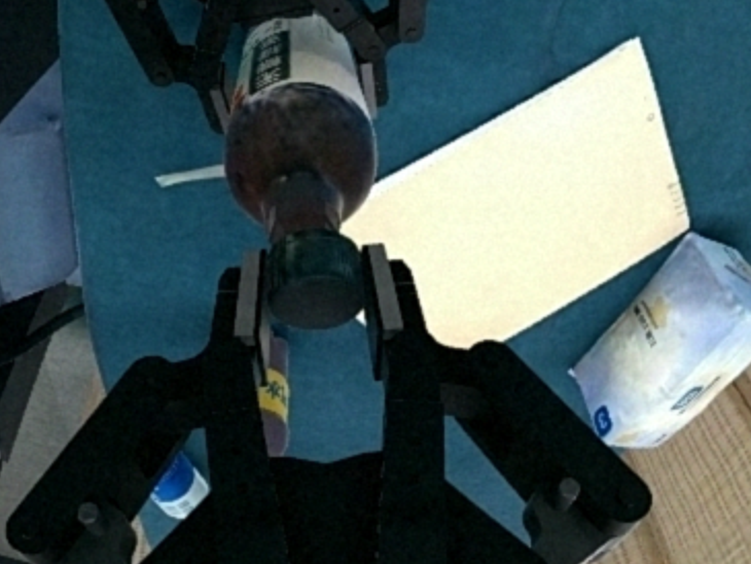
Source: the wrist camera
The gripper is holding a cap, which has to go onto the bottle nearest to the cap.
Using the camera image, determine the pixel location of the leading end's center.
(313, 258)

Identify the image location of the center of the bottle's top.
(302, 237)

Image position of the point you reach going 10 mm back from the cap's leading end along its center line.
(315, 283)

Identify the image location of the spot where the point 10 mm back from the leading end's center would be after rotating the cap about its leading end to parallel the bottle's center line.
(315, 279)

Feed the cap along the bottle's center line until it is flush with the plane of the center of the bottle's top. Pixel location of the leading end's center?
(312, 228)

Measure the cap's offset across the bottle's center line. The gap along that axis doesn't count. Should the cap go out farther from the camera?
Yes

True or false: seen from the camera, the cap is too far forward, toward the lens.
True

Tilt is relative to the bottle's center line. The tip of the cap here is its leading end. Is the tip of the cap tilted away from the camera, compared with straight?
No
